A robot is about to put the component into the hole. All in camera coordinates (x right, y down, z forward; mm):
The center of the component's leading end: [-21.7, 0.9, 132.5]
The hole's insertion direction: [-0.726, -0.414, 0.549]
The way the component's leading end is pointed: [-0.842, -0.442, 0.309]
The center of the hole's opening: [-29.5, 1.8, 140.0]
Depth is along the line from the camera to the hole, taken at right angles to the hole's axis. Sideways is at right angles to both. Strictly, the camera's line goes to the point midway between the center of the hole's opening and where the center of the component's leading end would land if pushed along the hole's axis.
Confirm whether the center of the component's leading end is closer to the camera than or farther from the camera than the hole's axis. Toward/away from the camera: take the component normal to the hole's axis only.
closer
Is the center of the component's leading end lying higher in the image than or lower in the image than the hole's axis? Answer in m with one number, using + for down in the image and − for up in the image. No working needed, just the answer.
-0.0042
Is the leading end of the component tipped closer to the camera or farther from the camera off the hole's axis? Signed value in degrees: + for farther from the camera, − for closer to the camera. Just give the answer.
-15
